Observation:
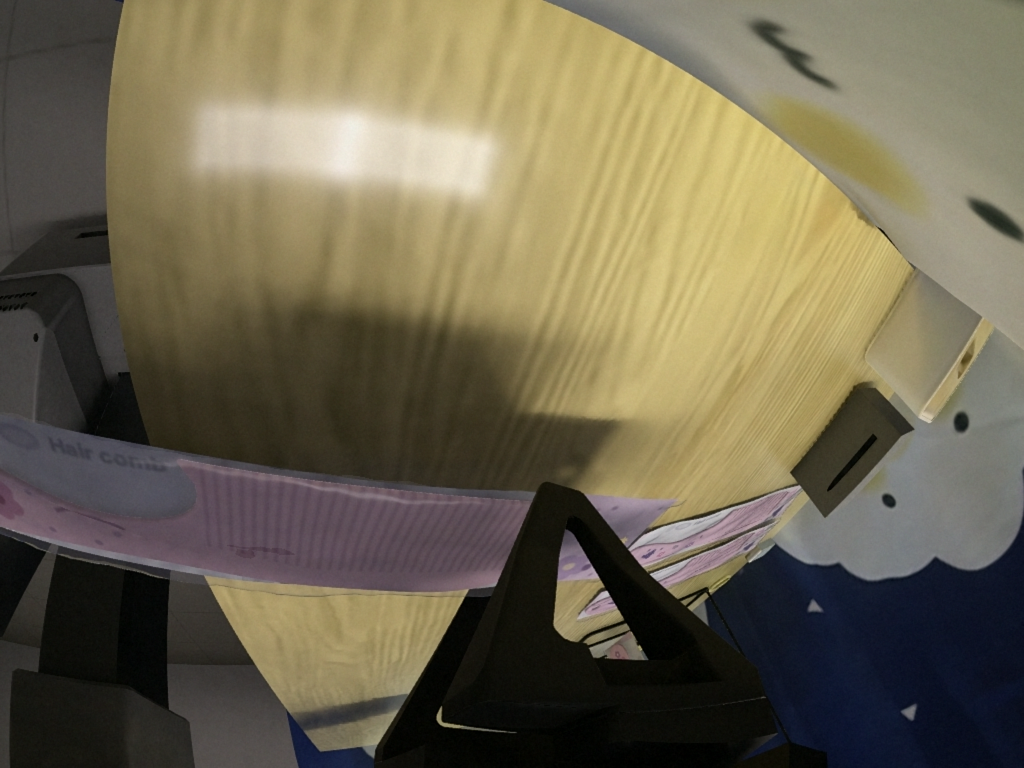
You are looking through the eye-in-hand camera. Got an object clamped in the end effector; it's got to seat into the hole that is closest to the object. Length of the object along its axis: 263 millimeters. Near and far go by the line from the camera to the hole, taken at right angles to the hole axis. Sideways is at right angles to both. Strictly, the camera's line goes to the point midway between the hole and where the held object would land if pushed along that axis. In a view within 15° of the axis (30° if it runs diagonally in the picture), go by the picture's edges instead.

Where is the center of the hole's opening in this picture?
[850, 464]
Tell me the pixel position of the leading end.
[638, 542]
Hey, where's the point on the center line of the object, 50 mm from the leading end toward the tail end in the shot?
[539, 551]
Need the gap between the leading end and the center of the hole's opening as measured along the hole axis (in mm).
248.0 mm
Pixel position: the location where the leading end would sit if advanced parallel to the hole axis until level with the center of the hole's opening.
[850, 464]
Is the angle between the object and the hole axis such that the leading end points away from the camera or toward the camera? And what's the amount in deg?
away, 6.5°
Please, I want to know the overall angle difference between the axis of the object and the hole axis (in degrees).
9.4°
